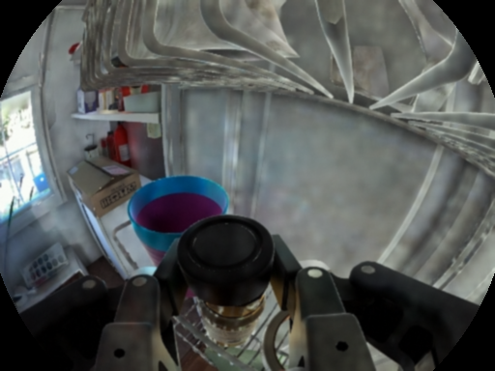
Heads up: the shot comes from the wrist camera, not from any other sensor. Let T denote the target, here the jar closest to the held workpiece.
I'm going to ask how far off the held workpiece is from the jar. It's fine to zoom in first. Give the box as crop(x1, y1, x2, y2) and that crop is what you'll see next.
crop(180, 200, 320, 340)
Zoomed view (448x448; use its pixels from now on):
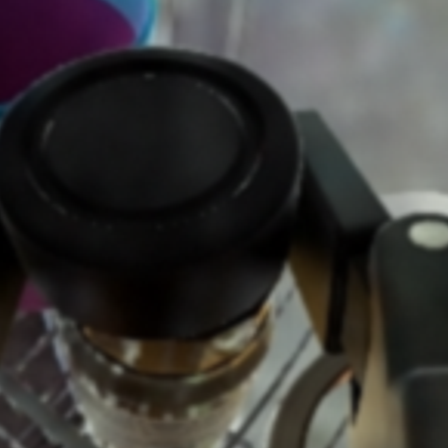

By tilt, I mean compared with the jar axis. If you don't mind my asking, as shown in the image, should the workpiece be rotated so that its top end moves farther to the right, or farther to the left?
Its top end should move 6.8° farther to the right.

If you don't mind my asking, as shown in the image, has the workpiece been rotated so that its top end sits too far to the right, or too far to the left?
Its top end sits 6.8° too far to the left.

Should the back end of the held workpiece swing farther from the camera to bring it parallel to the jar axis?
no

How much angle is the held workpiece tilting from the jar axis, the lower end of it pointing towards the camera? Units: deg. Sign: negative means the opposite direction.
2.4

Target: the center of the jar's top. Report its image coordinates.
(172, 242)

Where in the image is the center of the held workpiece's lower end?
(154, 220)

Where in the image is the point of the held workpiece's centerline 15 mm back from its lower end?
(145, 156)

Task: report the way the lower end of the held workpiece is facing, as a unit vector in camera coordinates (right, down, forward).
[0.01, 0.90, 0.44]

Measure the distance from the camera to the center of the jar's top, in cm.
10.1 cm

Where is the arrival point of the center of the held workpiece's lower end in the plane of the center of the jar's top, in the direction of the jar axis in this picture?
(152, 243)

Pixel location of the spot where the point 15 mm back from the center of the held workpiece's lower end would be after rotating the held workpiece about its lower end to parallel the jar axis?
(157, 160)

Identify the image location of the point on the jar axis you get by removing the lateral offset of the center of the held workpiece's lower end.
(174, 219)
